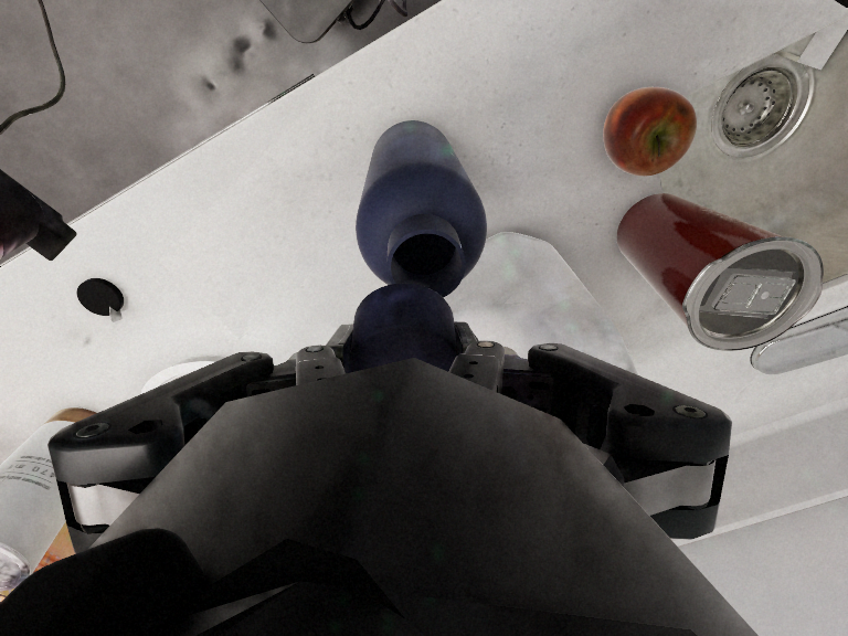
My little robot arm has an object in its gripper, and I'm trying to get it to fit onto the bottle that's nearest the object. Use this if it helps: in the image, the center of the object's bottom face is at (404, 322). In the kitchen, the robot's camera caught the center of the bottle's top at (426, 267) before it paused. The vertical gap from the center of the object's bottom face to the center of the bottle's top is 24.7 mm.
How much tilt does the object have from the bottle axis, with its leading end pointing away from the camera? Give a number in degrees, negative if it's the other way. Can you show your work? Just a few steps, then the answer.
Leading end at (404, 322)
20 mm back along its center line: (404, 355)
If it were straight, that would be at (404, 349)
The difference has a component of 5.8 px away from the camera
At about 2.08 px/mm, that's 5.8 / 2.08 = 2.8 mm
Its rear end leans asin(2.8 / 20) = 8° that way, so its leading end points toward the camera
Final answer: -8

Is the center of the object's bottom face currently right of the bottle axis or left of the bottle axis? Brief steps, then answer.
Leading end at (404, 322), bottle at (426, 267)
Gap along the axis ≈ 24.7 mm
Pushed straight on, it lands at (403, 295)
Its miss has a component of 24.6 px left
Scale that way ≈ 2.13 px/mm
Offset = 24.6 / 2.13 = 11.5 mm
Final answer: left

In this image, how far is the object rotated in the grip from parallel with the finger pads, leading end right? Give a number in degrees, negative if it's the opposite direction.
0

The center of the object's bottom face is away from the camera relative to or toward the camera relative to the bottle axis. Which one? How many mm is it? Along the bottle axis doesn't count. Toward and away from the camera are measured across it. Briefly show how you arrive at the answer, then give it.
Leading end at (404, 322), bottle at (426, 267)
Gap along the axis ≈ 24.7 mm
Pushed straight on, it lands at (403, 295)
Its miss has a component of 26.2 px away from the camera
Scale that way ≈ 1.91 px/mm
Offset = 26.2 / 1.91 = 13.7 mm
Final answer: away, 13.7 mm
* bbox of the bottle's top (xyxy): [386, 229, 465, 301]
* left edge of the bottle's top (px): (386, 270)
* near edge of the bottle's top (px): (424, 228)
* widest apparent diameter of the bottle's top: 79 px
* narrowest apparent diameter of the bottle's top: 72 px
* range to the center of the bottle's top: 20.1 cm
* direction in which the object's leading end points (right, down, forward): [-0.03, -0.64, 0.77]
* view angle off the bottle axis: 25 degrees
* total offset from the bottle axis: 17.9 mm
